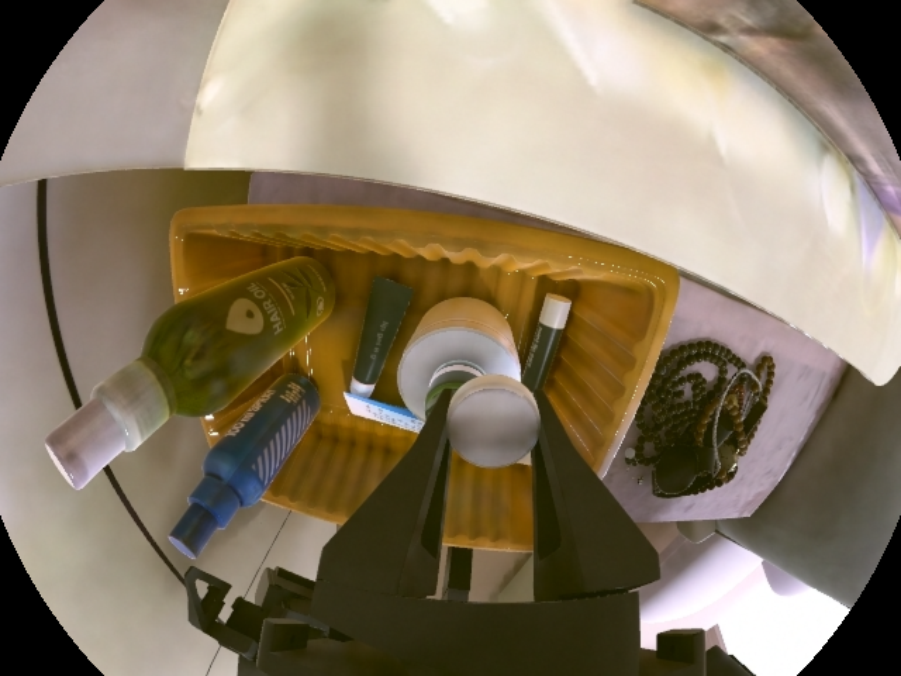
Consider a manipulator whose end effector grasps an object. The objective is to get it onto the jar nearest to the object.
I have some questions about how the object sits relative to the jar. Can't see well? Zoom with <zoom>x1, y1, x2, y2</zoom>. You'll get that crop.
<zoom>340, 290, 590, 540</zoom>
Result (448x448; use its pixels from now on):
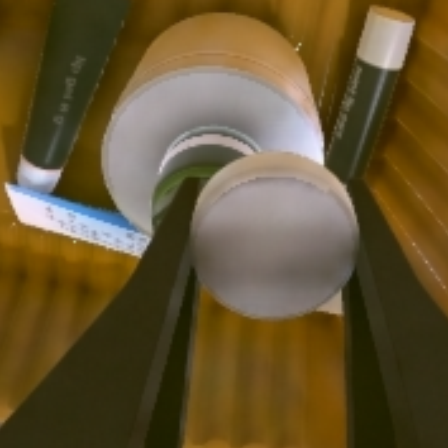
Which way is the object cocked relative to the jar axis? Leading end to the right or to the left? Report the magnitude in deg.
1° right
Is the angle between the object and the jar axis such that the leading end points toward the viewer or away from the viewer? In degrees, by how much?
11° away
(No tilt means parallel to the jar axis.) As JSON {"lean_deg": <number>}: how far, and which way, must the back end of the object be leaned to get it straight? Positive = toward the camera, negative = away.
{"lean_deg": -11}
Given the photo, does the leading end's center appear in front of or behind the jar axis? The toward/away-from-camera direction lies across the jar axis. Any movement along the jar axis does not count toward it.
In front
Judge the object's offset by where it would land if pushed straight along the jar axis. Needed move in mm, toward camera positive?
-14.1 mm
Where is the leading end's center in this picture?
(273, 228)
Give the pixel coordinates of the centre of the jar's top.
(207, 239)
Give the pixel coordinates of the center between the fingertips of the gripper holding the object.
(273, 193)
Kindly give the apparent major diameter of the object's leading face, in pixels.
162
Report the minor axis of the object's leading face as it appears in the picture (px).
147
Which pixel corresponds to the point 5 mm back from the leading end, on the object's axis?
(274, 239)
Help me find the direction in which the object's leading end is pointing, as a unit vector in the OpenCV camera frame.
[0.10, -0.19, 0.98]
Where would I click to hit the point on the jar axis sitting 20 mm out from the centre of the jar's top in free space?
(198, 297)
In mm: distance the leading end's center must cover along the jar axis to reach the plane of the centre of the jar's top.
14.2 mm
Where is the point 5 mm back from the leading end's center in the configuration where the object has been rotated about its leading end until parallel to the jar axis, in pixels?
(274, 243)
